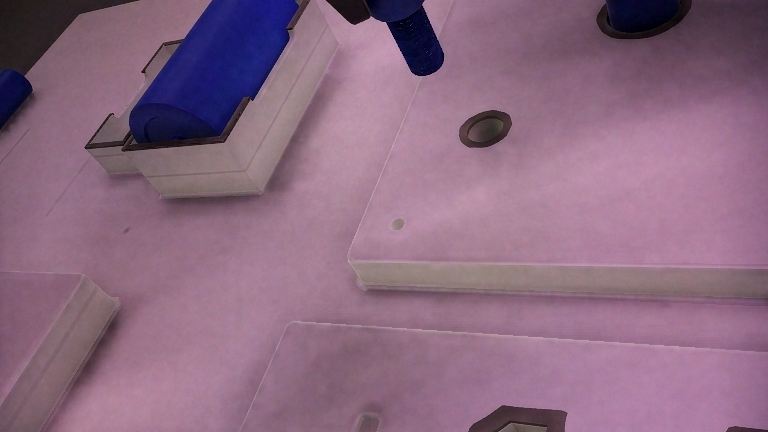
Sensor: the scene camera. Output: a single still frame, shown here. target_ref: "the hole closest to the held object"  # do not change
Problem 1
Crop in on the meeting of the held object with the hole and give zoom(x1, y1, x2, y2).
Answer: zoom(320, 0, 560, 240)
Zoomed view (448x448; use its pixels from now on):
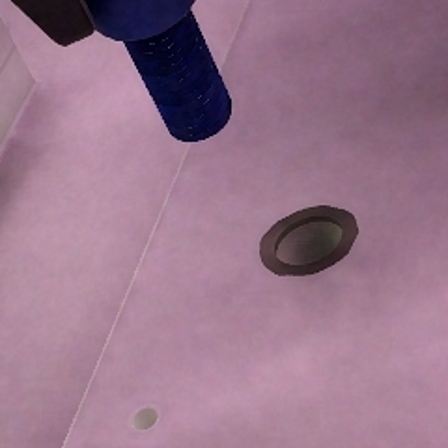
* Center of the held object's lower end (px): (200, 117)
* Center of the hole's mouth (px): (308, 240)
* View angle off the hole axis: 51 degrees
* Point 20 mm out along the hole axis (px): (257, 115)
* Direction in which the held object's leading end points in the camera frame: [0.33, 0.47, 0.82]
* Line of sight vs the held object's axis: 44 degrees
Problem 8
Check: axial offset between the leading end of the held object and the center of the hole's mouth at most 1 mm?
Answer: No
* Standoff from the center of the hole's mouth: 20.4 mm
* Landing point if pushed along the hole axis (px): (255, 241)
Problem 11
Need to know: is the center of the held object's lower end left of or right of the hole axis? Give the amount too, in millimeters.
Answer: 6.1 mm left
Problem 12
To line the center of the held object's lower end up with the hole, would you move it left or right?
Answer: Right
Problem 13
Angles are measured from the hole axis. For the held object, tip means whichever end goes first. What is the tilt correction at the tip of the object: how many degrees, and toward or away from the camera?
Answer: 14° toward the camera
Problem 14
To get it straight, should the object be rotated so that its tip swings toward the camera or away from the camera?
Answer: Toward the camera
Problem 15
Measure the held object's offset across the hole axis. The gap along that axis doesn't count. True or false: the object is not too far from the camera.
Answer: False
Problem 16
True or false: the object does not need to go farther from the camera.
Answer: True
